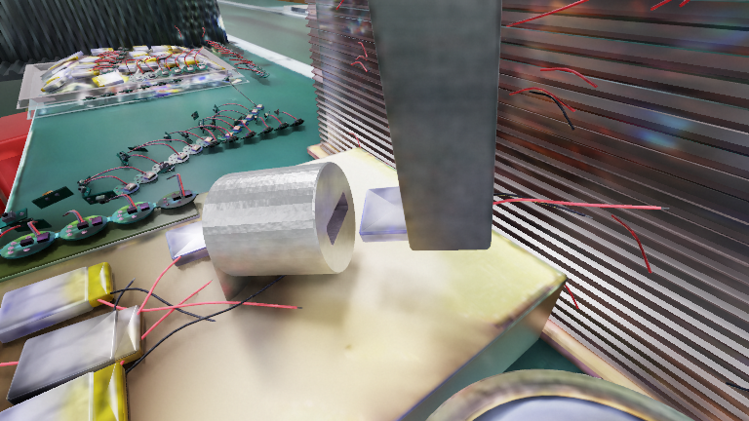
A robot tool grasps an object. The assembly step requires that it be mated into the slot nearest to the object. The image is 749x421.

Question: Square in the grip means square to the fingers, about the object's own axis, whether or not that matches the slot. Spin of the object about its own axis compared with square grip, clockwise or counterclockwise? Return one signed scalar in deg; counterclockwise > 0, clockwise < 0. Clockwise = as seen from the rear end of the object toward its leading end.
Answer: 15
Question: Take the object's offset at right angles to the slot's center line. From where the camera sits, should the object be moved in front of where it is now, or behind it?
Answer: in front
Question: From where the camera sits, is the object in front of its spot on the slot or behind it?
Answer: behind
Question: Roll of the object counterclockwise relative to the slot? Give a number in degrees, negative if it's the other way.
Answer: 16
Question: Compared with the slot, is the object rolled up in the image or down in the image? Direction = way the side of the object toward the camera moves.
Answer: Down
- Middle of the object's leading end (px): [364, 214]
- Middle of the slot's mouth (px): [338, 217]
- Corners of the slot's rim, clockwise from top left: [343, 190], [348, 207], [332, 247], [325, 228]
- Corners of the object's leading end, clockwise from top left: [366, 187], [370, 197], [362, 243], [357, 234]
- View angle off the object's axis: 73°
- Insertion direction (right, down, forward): [-0.96, 0.07, 0.25]
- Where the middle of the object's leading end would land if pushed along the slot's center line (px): [341, 216]
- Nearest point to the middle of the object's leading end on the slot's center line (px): [362, 215]
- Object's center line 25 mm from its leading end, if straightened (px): [440, 208]
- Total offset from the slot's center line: 2.7 mm
